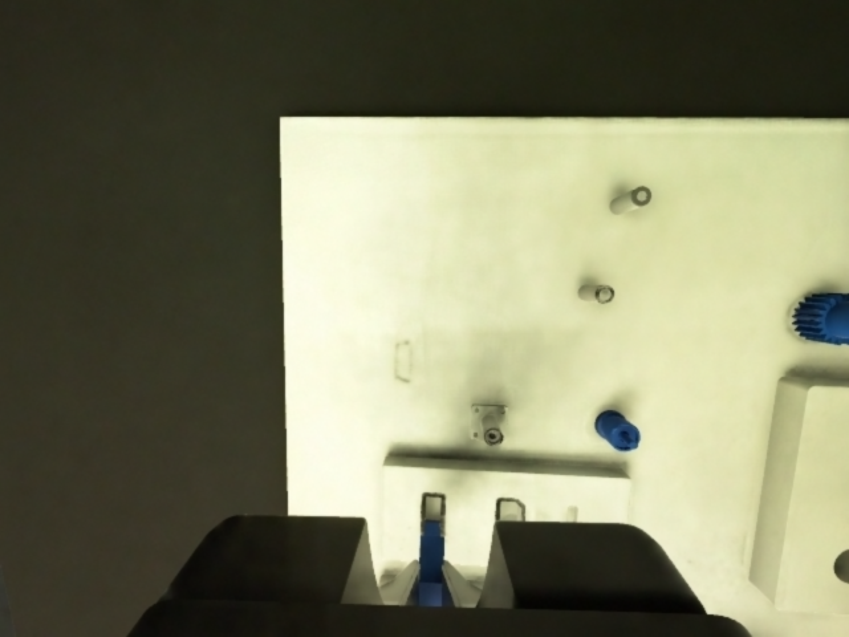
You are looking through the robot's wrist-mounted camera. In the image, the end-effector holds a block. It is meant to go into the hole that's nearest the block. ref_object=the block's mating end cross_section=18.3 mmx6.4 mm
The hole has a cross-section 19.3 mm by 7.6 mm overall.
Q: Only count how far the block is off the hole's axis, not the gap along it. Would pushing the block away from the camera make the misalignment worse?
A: No
